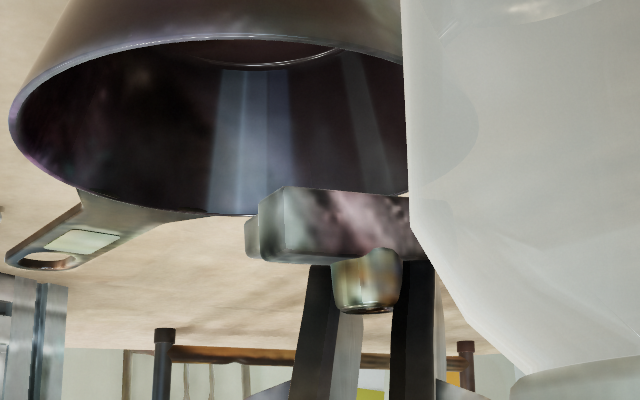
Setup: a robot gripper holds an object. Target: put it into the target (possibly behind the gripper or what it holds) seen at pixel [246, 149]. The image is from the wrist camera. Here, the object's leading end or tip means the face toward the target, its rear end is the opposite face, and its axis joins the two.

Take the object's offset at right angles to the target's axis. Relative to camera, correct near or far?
Far
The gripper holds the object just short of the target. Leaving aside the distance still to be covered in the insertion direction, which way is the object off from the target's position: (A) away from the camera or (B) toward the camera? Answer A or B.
B
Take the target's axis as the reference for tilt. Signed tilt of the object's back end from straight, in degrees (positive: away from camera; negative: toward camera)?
+3°
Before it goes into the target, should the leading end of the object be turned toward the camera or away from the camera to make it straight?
away
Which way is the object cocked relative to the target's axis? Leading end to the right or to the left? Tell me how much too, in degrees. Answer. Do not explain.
3 degrees left
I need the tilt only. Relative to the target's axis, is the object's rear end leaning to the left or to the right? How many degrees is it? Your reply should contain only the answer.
3 degrees right
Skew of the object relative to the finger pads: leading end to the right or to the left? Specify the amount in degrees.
5 degrees left
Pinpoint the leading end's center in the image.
(342, 209)
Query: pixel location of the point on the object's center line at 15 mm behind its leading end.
(349, 286)
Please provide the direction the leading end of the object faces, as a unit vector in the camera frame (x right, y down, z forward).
[-0.08, -0.96, 0.27]
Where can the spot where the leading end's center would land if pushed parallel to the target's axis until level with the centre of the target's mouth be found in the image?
(340, 146)
